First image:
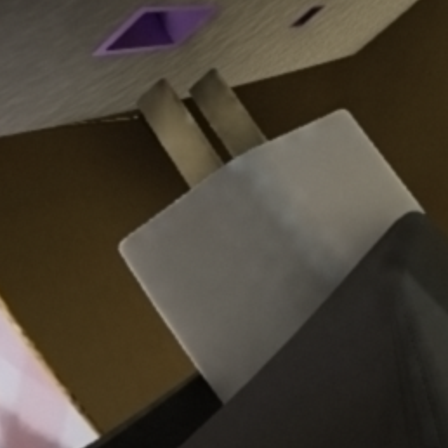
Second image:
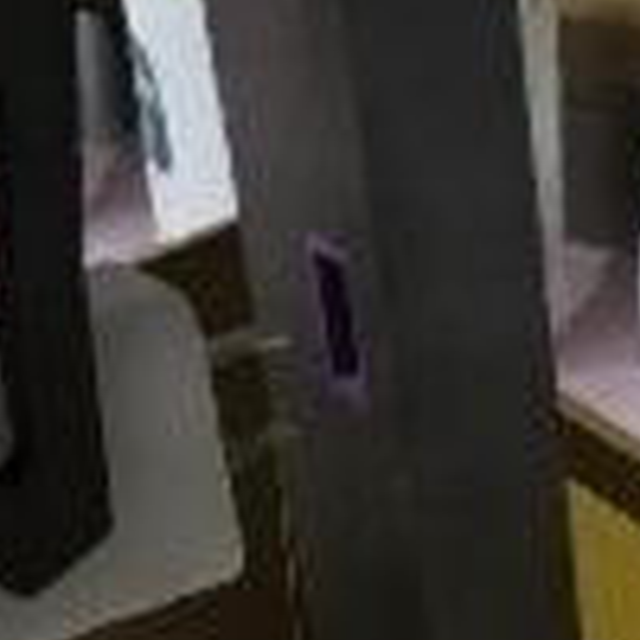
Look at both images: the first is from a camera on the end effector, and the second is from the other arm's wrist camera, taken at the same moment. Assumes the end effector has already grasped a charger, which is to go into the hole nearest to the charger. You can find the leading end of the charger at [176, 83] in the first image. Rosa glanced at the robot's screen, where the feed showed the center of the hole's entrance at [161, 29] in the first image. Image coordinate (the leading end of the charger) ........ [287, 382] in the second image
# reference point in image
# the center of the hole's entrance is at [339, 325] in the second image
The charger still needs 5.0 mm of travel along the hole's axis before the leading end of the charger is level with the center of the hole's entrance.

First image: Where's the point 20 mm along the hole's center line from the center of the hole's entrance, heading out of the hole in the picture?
[245, 154]

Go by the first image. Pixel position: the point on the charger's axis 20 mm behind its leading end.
[255, 198]

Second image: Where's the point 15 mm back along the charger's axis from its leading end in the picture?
[184, 416]

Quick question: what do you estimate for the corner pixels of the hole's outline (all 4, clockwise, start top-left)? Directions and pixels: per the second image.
[312, 248], [344, 266], [365, 401], [333, 382]

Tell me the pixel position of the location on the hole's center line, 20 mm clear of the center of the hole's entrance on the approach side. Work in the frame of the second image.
[197, 373]

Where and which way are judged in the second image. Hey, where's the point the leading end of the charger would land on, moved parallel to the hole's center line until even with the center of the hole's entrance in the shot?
[321, 370]

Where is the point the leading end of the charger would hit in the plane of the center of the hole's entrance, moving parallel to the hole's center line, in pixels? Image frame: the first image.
[159, 56]

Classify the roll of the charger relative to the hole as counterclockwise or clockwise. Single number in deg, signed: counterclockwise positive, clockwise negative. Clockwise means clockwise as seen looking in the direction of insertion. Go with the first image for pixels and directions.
3

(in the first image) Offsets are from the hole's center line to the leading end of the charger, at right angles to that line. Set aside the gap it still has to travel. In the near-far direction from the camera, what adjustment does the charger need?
Move it nearer the camera.

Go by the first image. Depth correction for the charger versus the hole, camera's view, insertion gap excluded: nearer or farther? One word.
nearer
